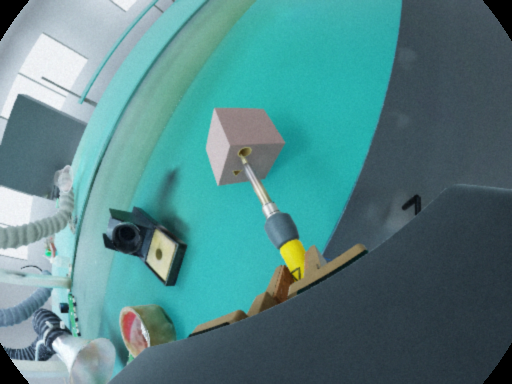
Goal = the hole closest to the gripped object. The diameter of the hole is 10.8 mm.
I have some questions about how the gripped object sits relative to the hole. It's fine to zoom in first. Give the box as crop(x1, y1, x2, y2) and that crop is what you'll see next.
crop(180, 120, 280, 220)
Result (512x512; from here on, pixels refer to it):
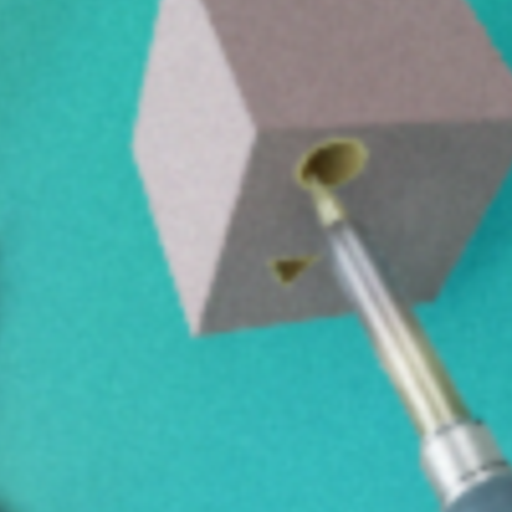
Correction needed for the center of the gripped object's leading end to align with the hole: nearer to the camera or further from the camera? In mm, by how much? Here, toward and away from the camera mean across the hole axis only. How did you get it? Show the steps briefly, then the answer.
Leading end at (310, 174), hole at (331, 164)
Gap along the axis ≈ 1.1 mm
Pushed straight in, it lands at (308, 169)
Its miss has a component of 4.9 px nearer to the camera
Scale that way ≈ 3.56 px/mm
Offset = 4.9 / 3.56 = 1.4 mm
Answer: 1.4 mm further
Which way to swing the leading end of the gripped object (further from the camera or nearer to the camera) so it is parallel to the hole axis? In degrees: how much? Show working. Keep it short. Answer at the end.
Leading end at (310, 174)
50 mm back along its center line: (433, 403)
If it were straight, that would be at (424, 430)
The difference has a component of 17.1 px nearer to the camera
At about 2.67 px/mm, that's 17.1 / 2.67 = 6.4 mm
Its rear end leans asin(6.4 / 50) = 7° that way, so its leading end points further from the camera
Answer: 7 degrees nearer
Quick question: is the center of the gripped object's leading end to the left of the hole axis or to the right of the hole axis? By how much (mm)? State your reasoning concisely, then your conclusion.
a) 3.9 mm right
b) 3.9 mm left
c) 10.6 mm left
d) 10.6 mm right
Leading end at (310, 174), hole at (331, 164)
Gap along the axis ≈ 1.1 mm
Pushed straight in, it lands at (308, 169)
Its miss has a component of 23.1 px to the left
Scale that way ≈ 5.95 px/mm
Offset = 23.1 / 5.95 = 3.9 mm
Answer: b
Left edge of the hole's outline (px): (302, 178)
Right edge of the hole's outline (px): (361, 151)
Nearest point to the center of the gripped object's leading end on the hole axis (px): (333, 169)
